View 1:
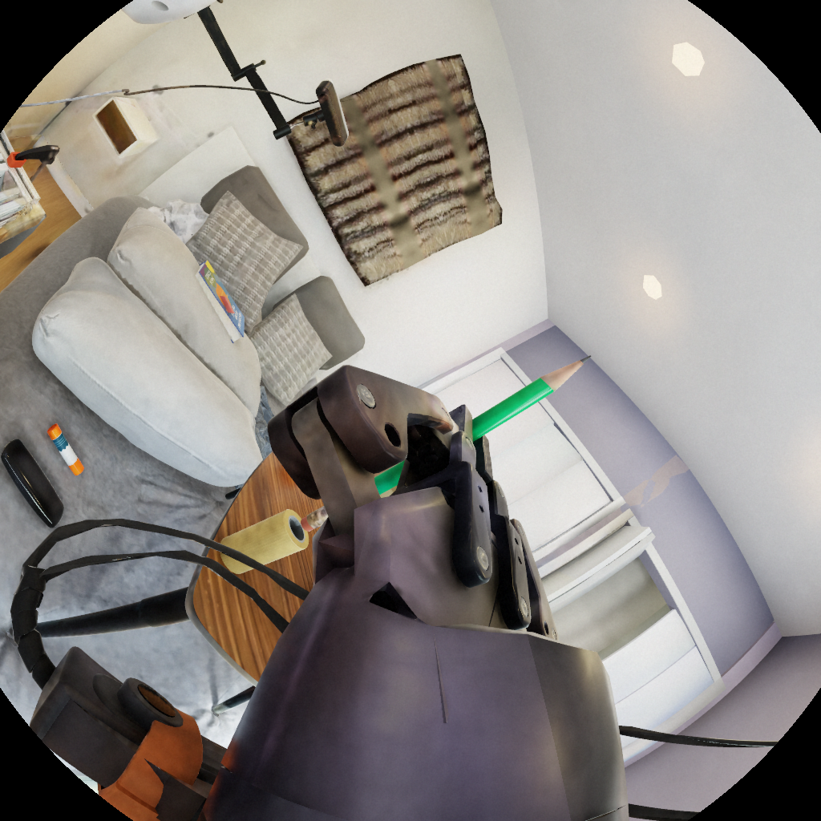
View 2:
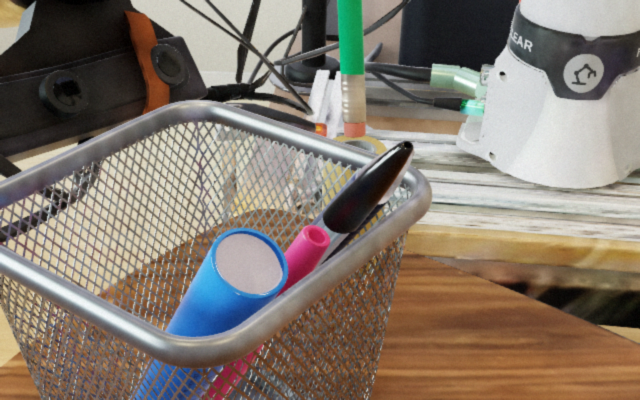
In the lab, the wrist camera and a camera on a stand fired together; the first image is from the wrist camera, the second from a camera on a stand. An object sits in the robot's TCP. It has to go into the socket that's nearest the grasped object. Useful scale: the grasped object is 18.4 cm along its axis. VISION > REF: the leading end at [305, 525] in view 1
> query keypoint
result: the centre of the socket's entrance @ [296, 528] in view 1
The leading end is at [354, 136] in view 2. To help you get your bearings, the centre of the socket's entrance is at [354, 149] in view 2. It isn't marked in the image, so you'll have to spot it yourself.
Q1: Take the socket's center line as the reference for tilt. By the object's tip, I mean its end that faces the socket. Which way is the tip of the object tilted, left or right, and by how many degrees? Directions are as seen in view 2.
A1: Right, 3 degrees
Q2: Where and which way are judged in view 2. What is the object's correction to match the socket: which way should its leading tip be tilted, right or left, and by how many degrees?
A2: Left, 3 degrees
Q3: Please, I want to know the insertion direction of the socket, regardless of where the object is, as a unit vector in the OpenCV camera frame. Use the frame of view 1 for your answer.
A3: [-0.89, 0.45, 0.02]
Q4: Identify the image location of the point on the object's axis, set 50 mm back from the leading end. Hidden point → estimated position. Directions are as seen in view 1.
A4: [368, 489]
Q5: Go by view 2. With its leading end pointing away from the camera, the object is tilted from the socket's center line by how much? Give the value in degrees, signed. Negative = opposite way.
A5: -13
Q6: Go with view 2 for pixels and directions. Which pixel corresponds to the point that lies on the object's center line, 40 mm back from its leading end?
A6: [351, 36]
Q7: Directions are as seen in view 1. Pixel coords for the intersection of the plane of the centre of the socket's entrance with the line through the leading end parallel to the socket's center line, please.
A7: [296, 528]
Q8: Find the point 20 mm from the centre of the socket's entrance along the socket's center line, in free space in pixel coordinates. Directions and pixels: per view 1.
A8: [323, 516]
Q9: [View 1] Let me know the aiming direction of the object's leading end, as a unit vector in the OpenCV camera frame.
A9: [-0.82, 0.53, 0.23]
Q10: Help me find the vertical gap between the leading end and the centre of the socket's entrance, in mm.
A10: 6 mm
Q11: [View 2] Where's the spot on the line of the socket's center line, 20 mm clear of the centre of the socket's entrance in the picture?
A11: [355, 105]
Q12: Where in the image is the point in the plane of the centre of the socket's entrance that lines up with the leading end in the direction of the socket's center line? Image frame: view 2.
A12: [354, 149]
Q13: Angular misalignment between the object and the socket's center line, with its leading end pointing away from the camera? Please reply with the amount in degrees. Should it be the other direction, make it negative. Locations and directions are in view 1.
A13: 13
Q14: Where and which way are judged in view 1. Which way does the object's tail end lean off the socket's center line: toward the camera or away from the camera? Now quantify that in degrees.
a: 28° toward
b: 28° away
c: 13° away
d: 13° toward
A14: d
